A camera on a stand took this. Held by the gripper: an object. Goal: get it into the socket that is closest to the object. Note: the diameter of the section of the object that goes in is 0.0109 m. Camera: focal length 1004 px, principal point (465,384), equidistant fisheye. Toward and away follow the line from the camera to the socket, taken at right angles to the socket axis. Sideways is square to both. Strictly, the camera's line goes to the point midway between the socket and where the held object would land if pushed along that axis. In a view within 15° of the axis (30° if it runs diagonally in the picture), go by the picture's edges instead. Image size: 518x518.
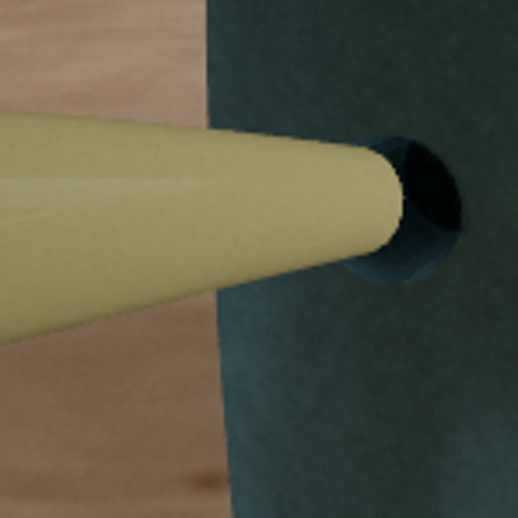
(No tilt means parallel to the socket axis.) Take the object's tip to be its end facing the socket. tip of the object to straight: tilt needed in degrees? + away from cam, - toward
+7°
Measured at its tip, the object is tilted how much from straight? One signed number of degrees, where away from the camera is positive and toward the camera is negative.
-7°
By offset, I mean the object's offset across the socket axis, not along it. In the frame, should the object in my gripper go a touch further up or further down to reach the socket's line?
down
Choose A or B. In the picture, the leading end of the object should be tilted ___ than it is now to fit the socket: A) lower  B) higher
B
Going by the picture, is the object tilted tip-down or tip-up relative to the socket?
tip-down
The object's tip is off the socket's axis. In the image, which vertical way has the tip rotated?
Down
